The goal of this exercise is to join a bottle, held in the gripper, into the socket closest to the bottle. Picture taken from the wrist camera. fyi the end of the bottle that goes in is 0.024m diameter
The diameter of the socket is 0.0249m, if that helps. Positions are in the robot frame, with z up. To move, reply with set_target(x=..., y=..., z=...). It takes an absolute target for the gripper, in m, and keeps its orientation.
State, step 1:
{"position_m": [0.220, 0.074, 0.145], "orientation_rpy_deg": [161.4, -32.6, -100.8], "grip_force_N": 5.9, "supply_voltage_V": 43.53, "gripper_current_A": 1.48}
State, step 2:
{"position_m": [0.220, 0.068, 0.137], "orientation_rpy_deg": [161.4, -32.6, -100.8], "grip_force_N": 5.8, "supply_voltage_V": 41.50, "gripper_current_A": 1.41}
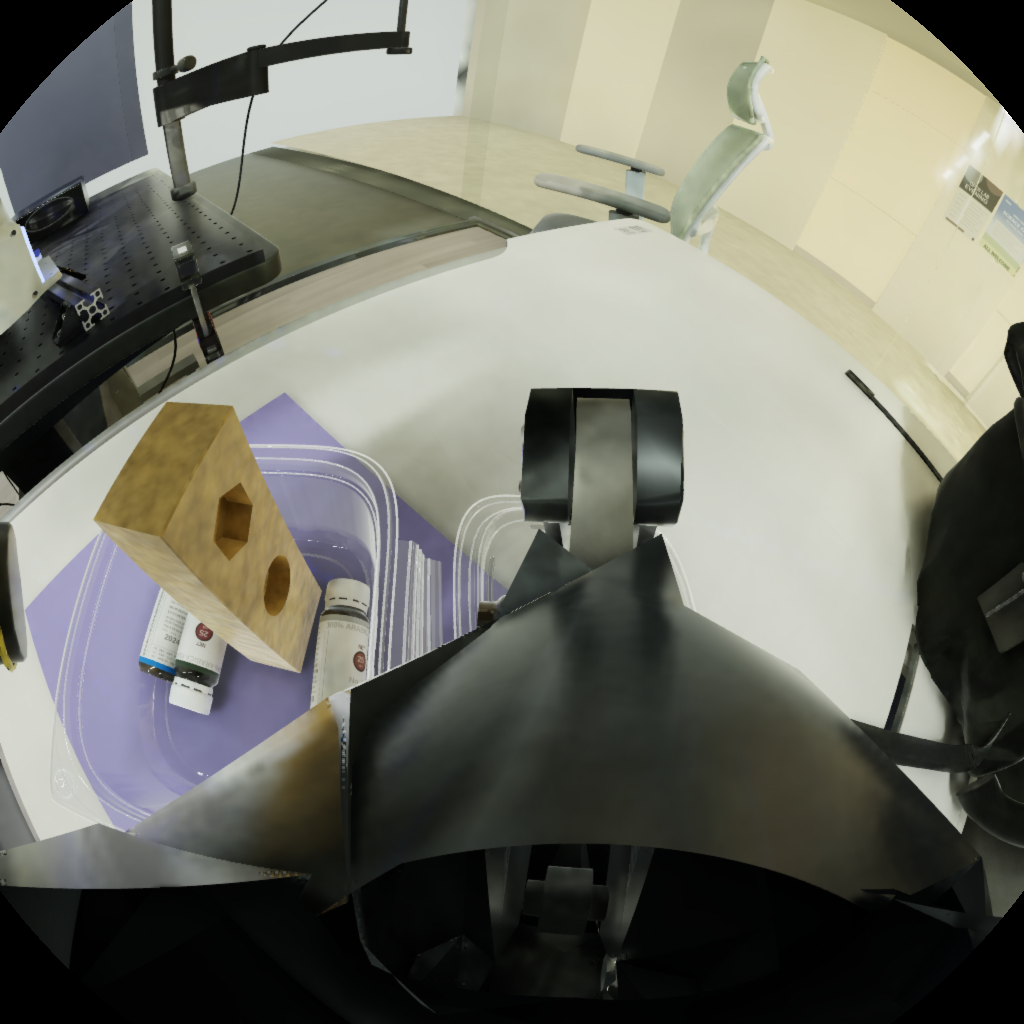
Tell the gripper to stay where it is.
set_target(x=0.220, y=0.068, z=0.137)

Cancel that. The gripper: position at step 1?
[0.220, 0.074, 0.145]

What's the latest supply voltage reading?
41.50 V
